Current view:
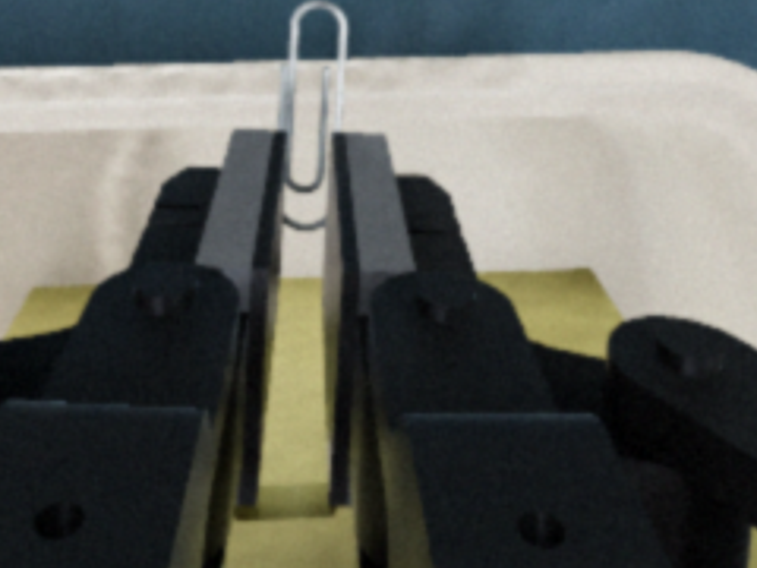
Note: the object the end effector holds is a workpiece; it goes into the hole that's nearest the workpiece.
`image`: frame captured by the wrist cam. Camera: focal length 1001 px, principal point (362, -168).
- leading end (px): (303, 231)
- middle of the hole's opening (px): (284, 501)
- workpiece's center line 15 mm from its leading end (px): (310, 117)
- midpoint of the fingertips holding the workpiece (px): (304, 233)
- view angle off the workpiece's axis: 61°
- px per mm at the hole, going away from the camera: 5.3
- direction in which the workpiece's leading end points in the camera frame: [-0.06, 0.99, 0.13]
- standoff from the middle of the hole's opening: 34.5 mm
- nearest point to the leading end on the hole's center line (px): (283, 230)
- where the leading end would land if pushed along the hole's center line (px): (305, 503)
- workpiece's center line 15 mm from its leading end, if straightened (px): (302, 112)

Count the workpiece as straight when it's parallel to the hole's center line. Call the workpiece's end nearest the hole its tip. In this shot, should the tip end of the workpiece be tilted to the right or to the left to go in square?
It should be tilted to the right.

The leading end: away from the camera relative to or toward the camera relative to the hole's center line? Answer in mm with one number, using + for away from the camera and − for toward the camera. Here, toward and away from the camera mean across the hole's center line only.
-0.5

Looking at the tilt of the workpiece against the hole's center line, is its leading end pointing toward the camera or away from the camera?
away

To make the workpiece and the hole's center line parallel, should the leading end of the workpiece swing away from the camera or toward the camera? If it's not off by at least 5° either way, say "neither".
toward

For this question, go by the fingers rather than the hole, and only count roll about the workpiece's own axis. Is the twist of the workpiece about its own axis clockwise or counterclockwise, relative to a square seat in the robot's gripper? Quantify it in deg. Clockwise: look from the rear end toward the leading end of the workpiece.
5° clockwise

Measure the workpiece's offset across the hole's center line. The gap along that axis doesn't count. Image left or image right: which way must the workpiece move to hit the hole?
Image left

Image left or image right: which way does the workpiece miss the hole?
Image right
